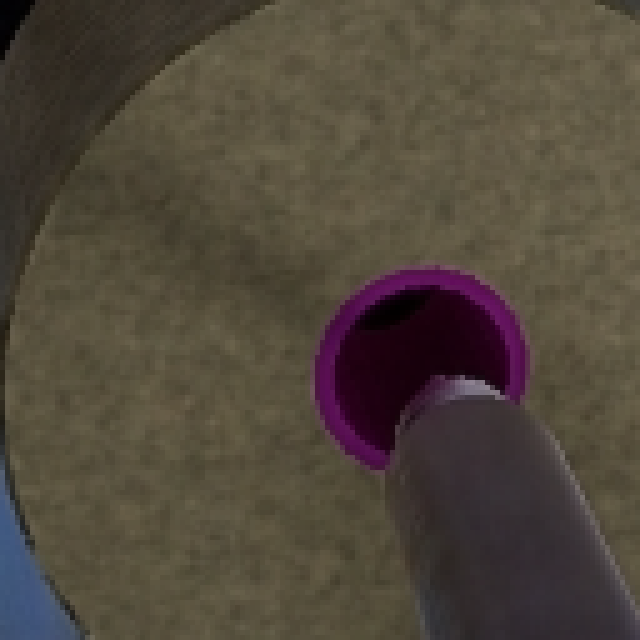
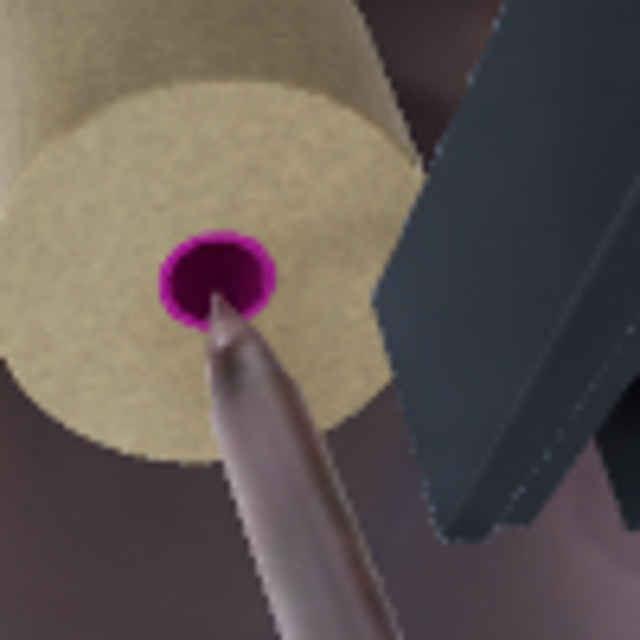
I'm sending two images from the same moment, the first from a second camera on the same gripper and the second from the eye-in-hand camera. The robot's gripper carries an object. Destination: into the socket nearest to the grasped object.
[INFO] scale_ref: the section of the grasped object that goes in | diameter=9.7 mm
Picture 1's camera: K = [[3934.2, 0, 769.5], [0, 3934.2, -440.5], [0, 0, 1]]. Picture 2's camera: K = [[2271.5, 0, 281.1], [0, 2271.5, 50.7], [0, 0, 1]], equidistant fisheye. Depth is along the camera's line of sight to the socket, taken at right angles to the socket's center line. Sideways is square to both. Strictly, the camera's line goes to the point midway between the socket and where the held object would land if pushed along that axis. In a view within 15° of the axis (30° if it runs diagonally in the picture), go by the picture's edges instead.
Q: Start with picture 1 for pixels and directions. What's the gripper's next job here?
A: Tilt the object's back end 4 deg away from the camera, pivoting on its leading end. Then push it straight in.
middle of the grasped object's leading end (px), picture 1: [435, 384]
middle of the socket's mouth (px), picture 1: [421, 372]
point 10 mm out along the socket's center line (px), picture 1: [447, 428]
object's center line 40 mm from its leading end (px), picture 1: [521, 600]
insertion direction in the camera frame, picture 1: [-0.23, -0.12, 0.97]
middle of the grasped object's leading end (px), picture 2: [216, 296]
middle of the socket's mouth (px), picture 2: [217, 281]
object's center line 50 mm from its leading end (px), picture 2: [329, 604]
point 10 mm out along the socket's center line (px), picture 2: [229, 335]
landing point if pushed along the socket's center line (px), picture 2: [213, 285]
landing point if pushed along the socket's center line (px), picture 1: [430, 372]
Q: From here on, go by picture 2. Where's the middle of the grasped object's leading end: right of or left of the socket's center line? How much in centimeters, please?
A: left, 0.04 cm
